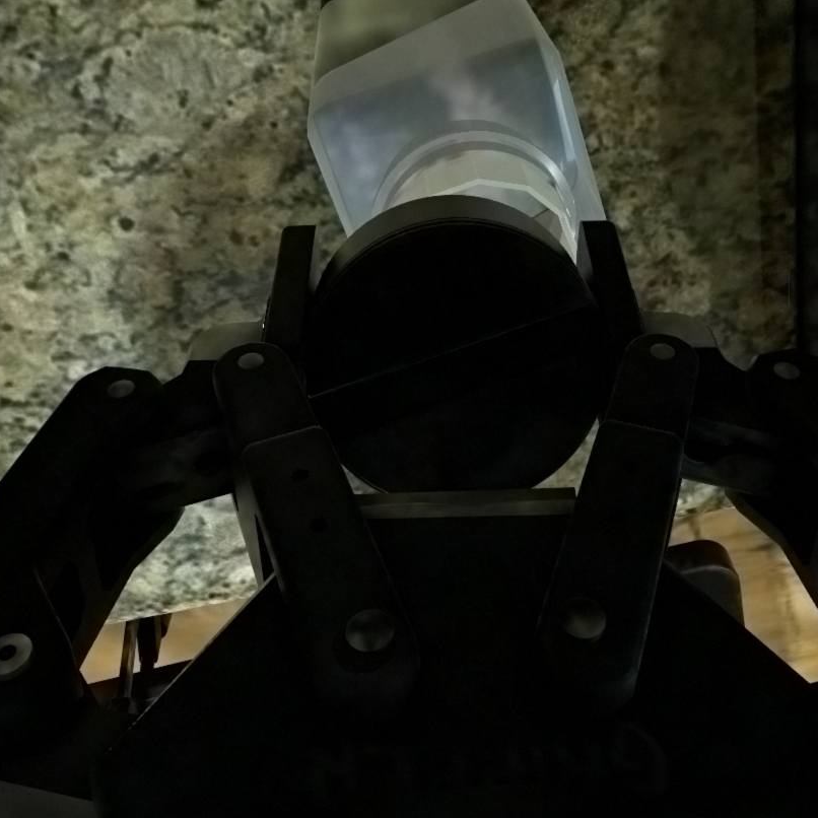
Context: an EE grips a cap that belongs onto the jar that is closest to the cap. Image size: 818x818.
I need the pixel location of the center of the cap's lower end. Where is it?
(450, 328)

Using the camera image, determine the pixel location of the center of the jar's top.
(484, 268)

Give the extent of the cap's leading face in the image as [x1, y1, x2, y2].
[309, 193, 588, 456]

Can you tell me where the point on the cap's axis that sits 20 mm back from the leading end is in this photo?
(457, 372)

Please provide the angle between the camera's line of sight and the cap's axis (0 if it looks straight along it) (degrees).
22 deg

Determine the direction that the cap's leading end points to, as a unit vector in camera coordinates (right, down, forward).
[-0.09, -0.23, 0.97]

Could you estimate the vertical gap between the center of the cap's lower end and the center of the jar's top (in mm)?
51 mm

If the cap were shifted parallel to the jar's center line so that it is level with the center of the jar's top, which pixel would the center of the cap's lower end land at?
(431, 213)

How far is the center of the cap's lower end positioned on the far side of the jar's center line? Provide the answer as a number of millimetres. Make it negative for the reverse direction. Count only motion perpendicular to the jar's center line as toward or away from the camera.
-17

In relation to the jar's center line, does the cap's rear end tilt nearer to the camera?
yes

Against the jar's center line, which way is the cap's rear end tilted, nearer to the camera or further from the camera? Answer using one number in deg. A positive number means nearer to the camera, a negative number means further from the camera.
10
